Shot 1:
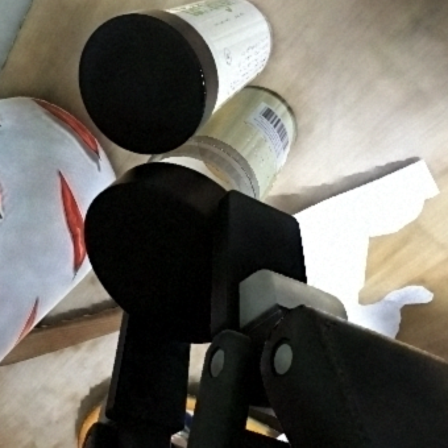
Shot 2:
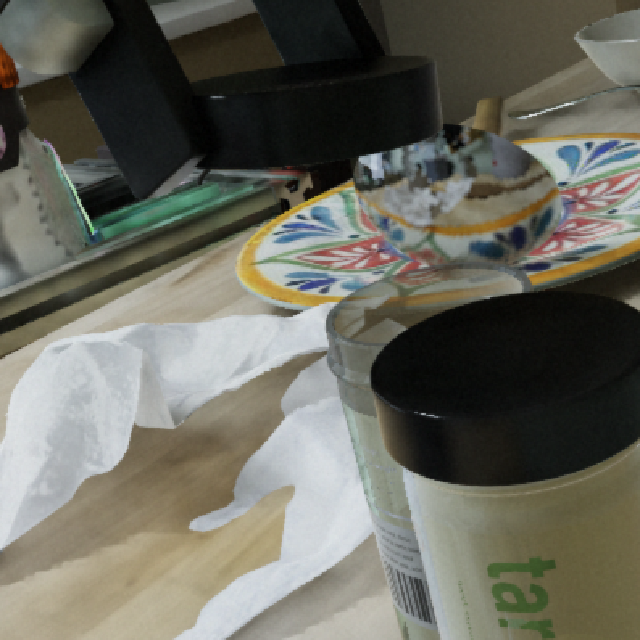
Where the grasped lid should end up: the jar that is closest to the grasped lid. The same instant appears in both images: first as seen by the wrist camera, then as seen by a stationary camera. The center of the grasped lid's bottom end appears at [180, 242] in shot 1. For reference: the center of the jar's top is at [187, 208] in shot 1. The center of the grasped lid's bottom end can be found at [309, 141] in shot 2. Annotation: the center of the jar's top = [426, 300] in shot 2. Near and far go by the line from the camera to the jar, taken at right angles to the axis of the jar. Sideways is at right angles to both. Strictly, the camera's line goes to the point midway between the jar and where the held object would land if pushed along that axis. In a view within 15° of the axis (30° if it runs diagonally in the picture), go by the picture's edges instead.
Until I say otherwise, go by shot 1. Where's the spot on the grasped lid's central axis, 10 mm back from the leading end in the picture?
[162, 262]
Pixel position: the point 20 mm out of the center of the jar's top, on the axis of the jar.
[166, 234]
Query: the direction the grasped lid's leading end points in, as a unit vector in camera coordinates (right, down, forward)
[0.51, -0.42, 0.75]
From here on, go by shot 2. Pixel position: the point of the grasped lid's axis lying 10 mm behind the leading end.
[302, 89]
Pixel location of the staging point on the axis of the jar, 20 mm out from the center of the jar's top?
[408, 215]
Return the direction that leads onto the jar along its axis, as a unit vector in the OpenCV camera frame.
[0.22, 0.88, 0.42]
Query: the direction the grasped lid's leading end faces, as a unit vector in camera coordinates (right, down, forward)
[0.11, 0.92, 0.37]
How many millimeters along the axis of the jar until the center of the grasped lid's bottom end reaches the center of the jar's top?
42.4 mm
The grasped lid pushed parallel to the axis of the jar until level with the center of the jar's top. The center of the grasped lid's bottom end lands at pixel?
[357, 337]
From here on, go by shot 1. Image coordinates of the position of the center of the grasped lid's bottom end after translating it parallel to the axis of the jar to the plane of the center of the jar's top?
[225, 182]
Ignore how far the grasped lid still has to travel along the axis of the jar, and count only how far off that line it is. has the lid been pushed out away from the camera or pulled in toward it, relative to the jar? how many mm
pulled in toward the camera, 19.8 mm
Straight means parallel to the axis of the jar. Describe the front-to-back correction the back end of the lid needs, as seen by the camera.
Leaning toward the camera
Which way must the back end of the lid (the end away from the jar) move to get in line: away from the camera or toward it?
Toward it
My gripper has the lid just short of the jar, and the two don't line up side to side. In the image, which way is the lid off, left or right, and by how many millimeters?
Right, 5.2 mm
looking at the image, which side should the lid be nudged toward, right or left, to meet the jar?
left
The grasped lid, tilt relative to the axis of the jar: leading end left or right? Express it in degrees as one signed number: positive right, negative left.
+3
